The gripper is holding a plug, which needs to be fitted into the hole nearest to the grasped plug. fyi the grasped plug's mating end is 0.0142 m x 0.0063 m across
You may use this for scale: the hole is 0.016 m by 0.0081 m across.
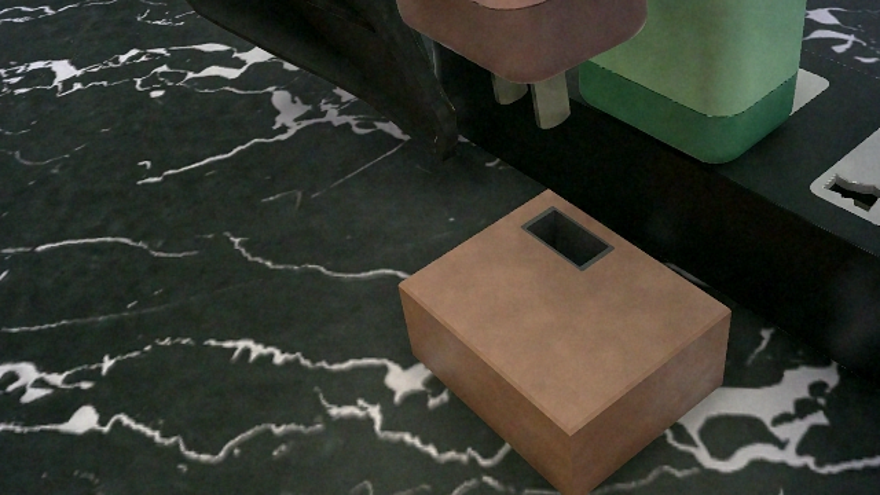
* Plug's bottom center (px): (533, 112)
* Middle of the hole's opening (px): (566, 237)
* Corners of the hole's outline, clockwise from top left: (525, 228), (554, 209), (609, 246), (579, 267)
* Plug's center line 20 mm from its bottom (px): (515, 6)
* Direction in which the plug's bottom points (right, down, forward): [0.20, 0.78, 0.59]
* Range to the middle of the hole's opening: 19.9 cm
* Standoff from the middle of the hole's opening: 35.1 mm
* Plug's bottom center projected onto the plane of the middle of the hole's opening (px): (542, 255)
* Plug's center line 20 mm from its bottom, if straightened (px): (526, 11)
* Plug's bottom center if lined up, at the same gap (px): (560, 94)

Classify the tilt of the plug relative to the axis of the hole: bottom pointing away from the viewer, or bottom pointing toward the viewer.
Toward

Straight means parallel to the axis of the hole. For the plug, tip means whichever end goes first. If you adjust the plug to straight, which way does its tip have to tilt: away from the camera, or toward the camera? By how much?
Away from the camera, 6 degrees

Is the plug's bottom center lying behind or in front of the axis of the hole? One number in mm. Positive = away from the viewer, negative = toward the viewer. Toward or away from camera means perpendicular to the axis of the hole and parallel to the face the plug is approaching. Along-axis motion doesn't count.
-4.9

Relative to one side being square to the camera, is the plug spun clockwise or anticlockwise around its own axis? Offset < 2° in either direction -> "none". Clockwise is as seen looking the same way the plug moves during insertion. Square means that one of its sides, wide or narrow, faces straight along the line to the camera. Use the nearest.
Anticlockwise

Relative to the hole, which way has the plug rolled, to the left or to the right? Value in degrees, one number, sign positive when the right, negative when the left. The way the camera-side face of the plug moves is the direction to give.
-6

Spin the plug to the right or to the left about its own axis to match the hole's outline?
Right

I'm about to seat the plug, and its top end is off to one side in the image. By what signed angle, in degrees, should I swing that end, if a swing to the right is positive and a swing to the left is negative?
5°
